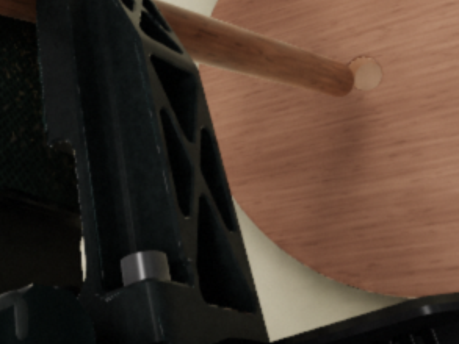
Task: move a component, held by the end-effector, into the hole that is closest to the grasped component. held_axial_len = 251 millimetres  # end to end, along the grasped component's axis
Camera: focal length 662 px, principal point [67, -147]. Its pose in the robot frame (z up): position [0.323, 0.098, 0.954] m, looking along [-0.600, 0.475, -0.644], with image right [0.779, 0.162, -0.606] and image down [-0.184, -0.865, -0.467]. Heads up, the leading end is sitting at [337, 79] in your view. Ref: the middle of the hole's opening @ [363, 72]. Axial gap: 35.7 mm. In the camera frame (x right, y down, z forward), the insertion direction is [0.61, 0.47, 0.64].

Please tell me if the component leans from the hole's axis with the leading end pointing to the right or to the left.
right
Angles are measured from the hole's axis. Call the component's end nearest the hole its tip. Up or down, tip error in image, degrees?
Up 7°
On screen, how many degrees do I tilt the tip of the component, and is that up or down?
7°, down
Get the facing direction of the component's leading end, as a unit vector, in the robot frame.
[0.05, 0.13, -0.99]
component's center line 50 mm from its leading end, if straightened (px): [279, 37]
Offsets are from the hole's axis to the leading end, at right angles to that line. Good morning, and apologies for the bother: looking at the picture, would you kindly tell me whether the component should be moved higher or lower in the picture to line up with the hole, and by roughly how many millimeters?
Higher, by 10.9 mm
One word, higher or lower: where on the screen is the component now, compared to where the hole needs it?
lower
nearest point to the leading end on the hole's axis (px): [331, 47]
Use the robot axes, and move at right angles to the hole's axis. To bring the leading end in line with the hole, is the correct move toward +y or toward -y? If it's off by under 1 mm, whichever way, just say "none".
+y
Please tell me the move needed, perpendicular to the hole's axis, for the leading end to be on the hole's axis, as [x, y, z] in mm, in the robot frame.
[-1.6, 10.9, 0.0]
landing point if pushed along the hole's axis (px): [369, 102]
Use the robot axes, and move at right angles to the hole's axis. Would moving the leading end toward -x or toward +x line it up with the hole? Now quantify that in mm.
-x, 1.6 mm
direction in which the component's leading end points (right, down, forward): [0.66, 0.34, 0.67]
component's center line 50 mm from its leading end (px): [270, 59]
